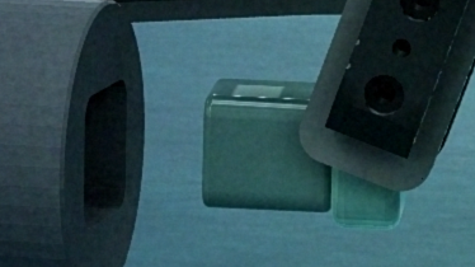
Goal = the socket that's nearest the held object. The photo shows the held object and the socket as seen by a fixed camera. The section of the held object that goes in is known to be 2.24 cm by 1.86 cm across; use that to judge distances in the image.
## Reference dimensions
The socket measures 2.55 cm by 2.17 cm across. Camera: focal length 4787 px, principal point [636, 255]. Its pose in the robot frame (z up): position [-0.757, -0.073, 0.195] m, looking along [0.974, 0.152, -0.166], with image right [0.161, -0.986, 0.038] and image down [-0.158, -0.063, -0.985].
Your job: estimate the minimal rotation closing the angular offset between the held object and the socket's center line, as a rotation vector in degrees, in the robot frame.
[0, 0, -8]

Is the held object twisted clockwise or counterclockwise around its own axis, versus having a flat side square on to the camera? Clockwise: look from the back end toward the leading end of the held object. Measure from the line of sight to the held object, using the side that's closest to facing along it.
counterclockwise

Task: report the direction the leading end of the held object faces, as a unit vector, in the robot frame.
[-0.15, 0.99, 0.01]

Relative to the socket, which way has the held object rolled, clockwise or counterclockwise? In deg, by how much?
0 degrees

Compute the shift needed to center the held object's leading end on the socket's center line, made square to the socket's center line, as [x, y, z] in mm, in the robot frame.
[-1.9, 0.0, -2.6]

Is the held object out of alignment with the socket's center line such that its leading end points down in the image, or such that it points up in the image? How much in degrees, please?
down, 1 degree

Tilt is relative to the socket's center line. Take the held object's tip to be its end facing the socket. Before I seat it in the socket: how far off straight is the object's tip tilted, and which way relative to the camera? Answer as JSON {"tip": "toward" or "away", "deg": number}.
{"tip": "toward", "deg": 8}

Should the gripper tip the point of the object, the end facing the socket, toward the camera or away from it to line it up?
Away from it

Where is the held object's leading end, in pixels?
[209, 141]

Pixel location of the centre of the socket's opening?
[105, 153]

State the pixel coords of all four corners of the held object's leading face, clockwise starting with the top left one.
[217, 74], [214, 185], [200, 211], [203, 97]

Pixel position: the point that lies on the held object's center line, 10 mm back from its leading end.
[270, 144]

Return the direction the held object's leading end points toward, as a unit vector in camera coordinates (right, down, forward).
[-1.00, -0.05, 0.01]

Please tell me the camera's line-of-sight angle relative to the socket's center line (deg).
75 degrees

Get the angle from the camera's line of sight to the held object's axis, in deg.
84 degrees

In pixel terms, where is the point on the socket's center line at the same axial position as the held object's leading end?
[205, 159]

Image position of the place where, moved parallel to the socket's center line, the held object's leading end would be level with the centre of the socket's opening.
[108, 135]

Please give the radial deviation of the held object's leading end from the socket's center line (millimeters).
3.2 mm
